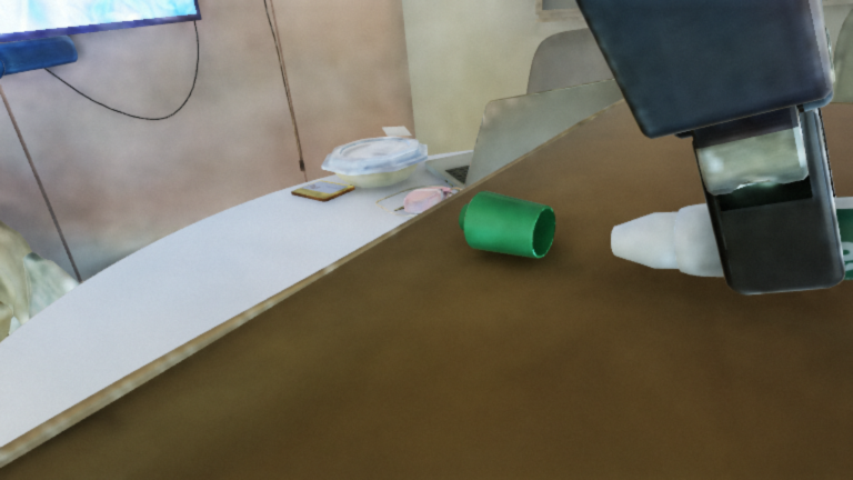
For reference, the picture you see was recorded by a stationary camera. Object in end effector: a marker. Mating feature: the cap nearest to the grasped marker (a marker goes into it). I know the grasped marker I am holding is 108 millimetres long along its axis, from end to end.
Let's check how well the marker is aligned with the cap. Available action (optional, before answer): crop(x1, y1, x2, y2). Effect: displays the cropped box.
crop(440, 80, 770, 410)
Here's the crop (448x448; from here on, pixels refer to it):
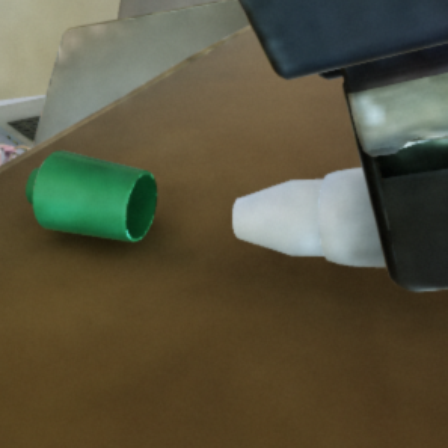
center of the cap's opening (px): x=141, y=206
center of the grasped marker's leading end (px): x=238, y=218
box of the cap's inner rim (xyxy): [125, 174, 156, 238]
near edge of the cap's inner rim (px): x=127, y=204
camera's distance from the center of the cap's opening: 16.5 cm
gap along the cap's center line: 22.6 mm
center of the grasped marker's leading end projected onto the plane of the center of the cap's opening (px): x=136, y=198
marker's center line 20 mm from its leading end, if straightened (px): x=347, y=239

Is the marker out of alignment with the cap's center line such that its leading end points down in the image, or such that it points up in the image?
down

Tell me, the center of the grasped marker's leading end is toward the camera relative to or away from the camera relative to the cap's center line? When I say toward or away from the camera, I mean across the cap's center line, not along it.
toward

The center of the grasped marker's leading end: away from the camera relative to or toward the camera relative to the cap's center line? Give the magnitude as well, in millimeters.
toward, 3.6 mm
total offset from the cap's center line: 3.9 mm
